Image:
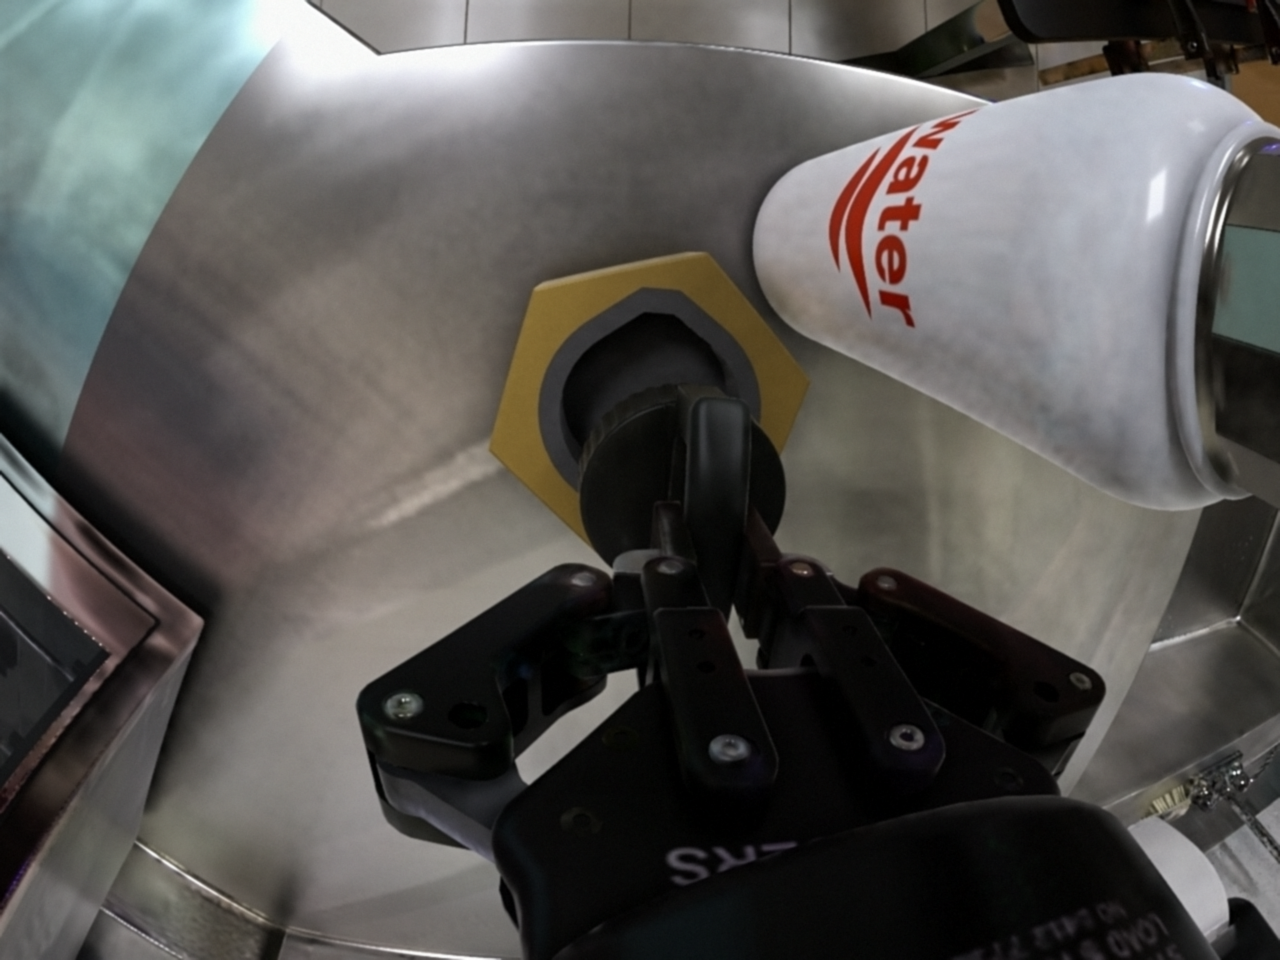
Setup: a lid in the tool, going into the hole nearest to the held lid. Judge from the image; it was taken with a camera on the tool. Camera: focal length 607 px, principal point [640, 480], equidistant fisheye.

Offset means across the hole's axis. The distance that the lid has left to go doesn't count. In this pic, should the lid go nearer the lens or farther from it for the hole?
Nearer
